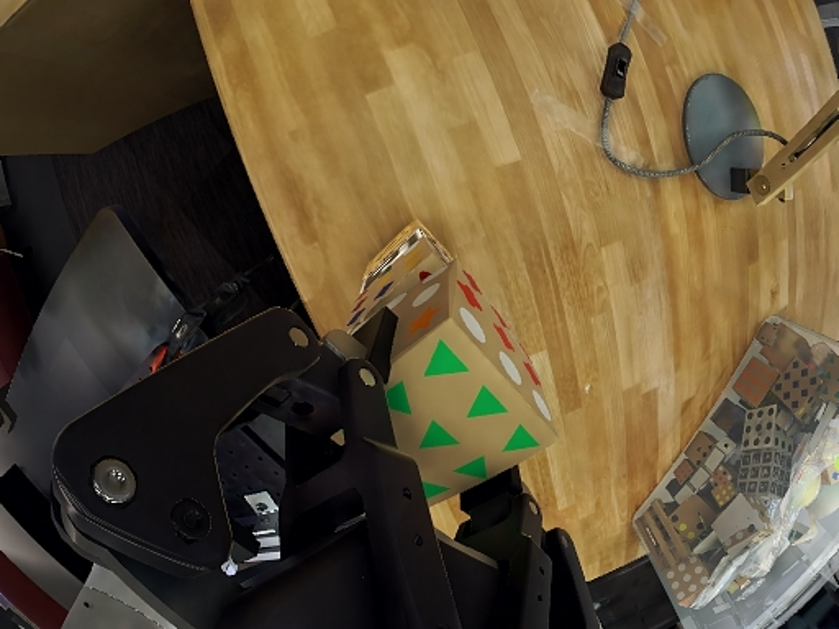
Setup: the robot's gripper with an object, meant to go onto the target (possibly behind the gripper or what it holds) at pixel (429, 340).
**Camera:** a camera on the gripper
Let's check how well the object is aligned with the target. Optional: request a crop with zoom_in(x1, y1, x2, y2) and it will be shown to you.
zoom_in(250, 190, 550, 490)
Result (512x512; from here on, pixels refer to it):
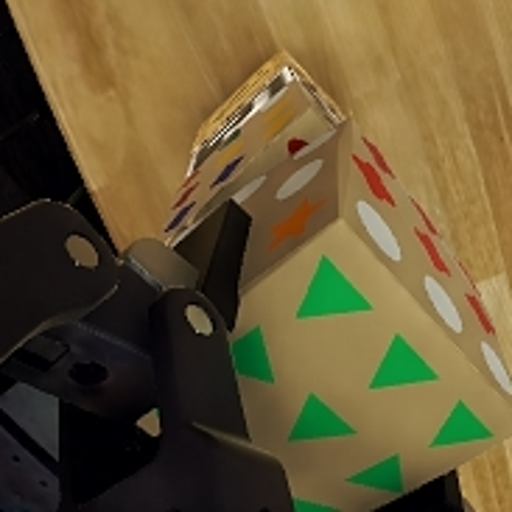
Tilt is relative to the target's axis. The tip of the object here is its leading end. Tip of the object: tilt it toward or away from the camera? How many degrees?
Away, 5°
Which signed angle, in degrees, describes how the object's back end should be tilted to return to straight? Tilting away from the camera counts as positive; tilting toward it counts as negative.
-5°
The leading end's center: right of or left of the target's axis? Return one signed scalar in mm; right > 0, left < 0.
4.3
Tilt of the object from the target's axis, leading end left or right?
Right
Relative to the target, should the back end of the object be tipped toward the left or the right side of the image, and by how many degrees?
Toward the right side, 8 degrees
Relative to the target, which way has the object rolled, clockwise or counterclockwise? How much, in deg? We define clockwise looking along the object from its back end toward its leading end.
5 deg clockwise
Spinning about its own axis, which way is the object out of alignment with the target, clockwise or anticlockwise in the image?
It's out clockwise.
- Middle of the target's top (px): (304, 256)
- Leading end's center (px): (323, 263)
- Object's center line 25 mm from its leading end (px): (322, 321)
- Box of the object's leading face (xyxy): [166, 111, 475, 383]
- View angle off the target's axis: 24 deg
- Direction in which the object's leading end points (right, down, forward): [0.06, -0.43, 0.90]
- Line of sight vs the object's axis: 30 deg
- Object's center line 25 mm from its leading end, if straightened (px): (336, 310)
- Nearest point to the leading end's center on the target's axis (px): (307, 268)
